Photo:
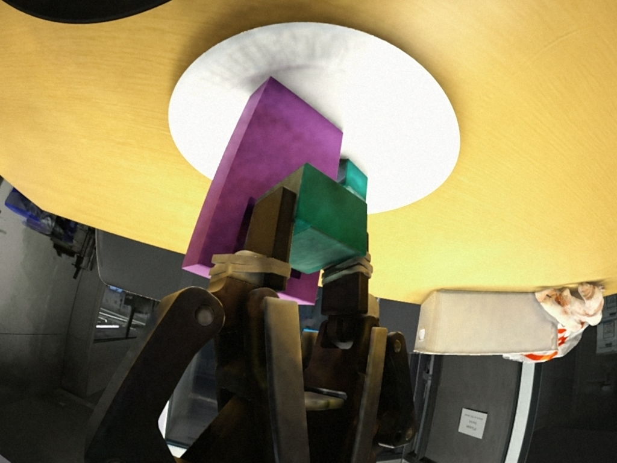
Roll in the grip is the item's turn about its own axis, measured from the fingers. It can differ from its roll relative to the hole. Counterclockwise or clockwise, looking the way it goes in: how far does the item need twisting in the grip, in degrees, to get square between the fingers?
counterclockwise, 3 degrees
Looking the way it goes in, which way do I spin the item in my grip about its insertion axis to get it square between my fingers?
Counterclockwise
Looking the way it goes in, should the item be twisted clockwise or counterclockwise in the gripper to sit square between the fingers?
It should be twisted counterclockwise in the gripper.
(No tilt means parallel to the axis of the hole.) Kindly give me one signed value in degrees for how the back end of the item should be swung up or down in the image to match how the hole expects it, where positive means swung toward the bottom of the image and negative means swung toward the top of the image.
+7°
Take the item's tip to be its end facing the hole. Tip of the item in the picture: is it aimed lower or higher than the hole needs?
lower
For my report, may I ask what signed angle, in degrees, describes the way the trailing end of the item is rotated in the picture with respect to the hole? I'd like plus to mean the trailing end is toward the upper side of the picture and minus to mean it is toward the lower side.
+7°
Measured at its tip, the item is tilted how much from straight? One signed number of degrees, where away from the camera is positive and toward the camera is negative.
-2°
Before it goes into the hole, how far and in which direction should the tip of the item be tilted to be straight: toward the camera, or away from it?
2° away from the camera
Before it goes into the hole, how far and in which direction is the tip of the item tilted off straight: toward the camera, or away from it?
2° toward the camera
